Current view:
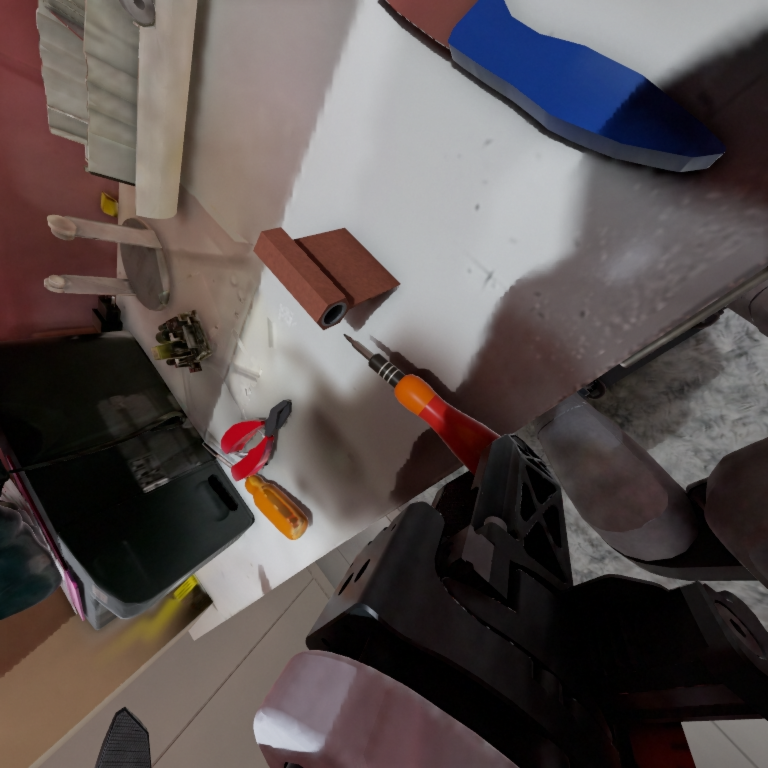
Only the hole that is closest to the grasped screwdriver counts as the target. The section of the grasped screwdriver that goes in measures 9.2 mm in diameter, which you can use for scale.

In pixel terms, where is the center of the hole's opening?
(334, 314)

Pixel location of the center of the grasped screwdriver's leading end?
(343, 334)

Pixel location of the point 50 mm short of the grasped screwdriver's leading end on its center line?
(412, 392)

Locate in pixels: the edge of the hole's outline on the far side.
(338, 319)

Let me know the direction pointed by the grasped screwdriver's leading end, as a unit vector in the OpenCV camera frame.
[-0.74, -0.64, 0.21]

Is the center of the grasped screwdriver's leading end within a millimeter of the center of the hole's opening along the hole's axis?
no

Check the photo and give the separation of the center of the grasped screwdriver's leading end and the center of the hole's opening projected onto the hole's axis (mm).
7.2 mm

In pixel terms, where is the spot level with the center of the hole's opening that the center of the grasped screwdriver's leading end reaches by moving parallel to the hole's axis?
(335, 325)

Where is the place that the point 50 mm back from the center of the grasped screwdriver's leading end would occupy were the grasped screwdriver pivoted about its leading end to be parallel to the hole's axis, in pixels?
(403, 401)

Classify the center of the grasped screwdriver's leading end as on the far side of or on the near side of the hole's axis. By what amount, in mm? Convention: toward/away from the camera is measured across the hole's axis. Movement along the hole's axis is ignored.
far side, 10.1 mm

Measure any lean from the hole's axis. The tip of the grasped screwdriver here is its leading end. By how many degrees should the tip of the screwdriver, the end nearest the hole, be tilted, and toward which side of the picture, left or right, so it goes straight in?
7.5° to the right

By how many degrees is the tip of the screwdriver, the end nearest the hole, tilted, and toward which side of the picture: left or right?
7.5° to the left

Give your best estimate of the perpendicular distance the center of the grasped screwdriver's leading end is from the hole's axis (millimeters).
10.6 mm
